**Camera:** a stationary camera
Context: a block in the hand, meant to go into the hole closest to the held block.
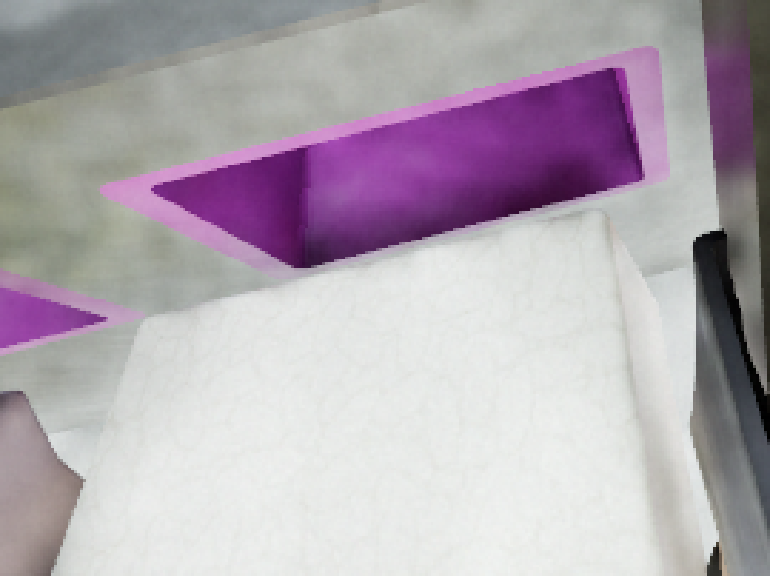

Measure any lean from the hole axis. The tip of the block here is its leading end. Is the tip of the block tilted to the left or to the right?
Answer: The tip is tilted to the right.
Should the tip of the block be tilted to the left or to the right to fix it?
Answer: The tip should be tilted to the left.
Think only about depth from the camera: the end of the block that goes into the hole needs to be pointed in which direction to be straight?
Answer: Toward the camera
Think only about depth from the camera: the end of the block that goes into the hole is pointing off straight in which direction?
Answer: Away from the camera
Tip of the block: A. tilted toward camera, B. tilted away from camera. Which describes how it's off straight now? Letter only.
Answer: B
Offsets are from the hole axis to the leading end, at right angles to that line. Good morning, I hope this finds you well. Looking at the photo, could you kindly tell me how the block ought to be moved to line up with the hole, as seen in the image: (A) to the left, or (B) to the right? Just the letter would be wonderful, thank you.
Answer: B
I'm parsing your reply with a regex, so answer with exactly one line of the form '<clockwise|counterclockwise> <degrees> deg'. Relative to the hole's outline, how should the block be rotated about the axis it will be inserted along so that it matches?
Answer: clockwise 5.7 deg
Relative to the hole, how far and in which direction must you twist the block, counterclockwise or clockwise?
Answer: Twist it 5.7° clockwise.
